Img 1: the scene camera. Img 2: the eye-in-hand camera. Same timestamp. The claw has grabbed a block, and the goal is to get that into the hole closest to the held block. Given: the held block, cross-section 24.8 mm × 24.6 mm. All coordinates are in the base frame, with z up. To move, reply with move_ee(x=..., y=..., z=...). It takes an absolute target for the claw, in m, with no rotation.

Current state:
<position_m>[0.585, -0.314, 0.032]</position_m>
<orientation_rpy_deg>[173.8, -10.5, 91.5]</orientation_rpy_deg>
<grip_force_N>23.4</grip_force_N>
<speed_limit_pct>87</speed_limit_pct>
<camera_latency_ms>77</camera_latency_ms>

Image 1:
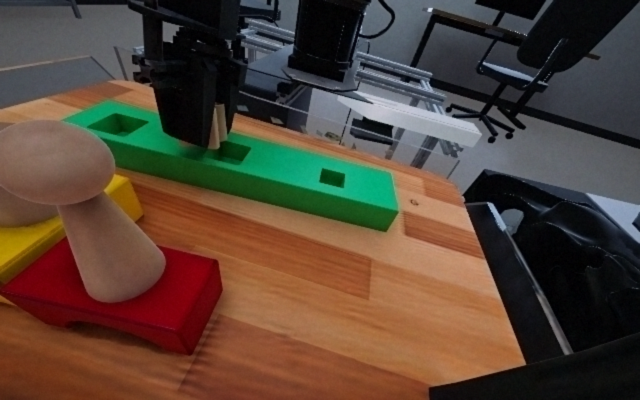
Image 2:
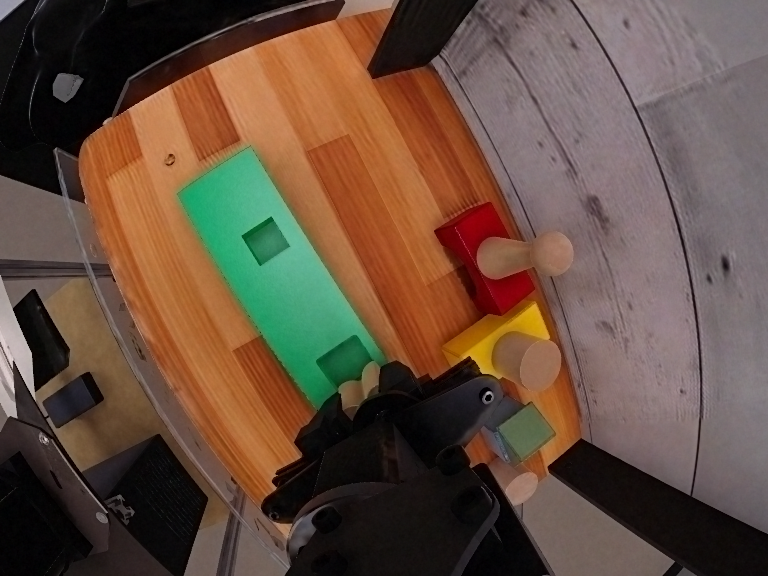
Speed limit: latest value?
87%
